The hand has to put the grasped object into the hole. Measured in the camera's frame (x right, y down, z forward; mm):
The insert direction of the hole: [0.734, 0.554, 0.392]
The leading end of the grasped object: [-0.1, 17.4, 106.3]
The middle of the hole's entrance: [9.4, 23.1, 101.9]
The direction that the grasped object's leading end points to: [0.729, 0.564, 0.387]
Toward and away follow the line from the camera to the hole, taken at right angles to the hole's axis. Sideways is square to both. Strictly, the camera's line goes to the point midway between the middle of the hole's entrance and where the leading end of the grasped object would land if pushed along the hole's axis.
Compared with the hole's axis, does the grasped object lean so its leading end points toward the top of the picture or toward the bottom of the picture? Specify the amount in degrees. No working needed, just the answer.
0.7 degrees down
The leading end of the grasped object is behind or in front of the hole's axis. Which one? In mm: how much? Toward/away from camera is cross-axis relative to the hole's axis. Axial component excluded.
8.4 mm behind
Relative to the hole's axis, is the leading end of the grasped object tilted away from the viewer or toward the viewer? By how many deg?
0.2 degrees toward
